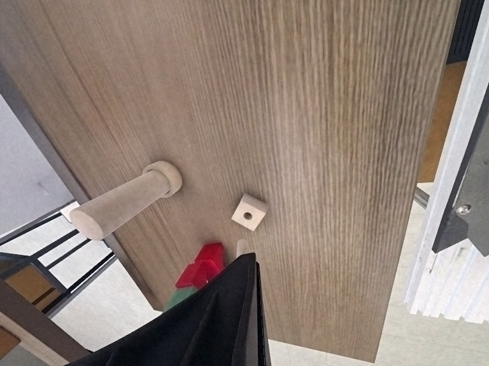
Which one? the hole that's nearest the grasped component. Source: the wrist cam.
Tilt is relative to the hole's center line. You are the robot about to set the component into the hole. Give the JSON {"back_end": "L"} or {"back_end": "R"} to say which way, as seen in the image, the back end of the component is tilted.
{"back_end": "R"}

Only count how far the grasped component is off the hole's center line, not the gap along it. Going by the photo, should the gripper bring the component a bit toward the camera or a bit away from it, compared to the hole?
A bit toward the camera, 3.4 mm.

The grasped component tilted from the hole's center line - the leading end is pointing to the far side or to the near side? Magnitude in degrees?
far side, 9°
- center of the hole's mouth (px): [247, 216]
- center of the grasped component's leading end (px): [242, 242]
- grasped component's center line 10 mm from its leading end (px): [242, 251]
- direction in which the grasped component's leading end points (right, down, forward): [0.02, -0.36, 0.93]
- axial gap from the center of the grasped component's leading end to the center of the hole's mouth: 32.4 mm
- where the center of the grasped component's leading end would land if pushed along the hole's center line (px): [250, 220]
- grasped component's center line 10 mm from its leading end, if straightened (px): [239, 251]
